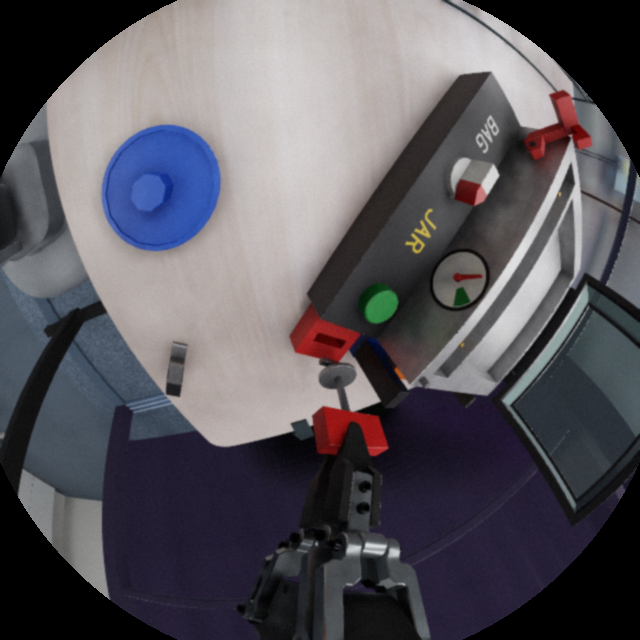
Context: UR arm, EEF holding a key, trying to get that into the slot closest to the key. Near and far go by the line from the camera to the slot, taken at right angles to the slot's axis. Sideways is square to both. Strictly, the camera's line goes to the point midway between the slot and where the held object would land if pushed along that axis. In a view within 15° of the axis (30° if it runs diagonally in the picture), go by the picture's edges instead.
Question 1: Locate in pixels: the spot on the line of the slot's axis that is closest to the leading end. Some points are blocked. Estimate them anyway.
(337, 354)

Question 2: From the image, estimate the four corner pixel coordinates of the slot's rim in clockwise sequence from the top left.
(318, 332), (346, 341), (341, 348), (313, 340)

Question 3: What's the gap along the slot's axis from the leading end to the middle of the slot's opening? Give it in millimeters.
14.7 mm

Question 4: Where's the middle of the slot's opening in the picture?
(330, 341)

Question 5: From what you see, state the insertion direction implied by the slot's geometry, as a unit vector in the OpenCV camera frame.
[-0.31, -0.58, 0.75]

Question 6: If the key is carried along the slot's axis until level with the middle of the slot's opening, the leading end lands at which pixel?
(327, 348)

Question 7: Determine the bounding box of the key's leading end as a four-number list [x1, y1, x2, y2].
[318, 355, 348, 367]

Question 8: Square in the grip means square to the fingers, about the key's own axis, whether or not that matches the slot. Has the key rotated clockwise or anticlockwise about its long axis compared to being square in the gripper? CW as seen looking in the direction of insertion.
Clockwise

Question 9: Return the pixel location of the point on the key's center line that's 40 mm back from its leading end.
(345, 410)

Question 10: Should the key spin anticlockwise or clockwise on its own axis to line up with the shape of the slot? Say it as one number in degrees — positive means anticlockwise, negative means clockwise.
-1

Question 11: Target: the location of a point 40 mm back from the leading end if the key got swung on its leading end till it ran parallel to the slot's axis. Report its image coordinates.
(356, 406)

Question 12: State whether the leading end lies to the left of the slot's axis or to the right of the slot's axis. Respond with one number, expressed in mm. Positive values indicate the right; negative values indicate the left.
-4.7

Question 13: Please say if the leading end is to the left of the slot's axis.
Yes

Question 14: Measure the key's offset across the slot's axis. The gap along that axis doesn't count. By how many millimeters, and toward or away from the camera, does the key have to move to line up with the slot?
5.0 mm toward the camera.

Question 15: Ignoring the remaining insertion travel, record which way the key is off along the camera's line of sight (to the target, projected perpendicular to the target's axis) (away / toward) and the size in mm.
Away, 5.0 mm

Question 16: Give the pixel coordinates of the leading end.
(333, 361)
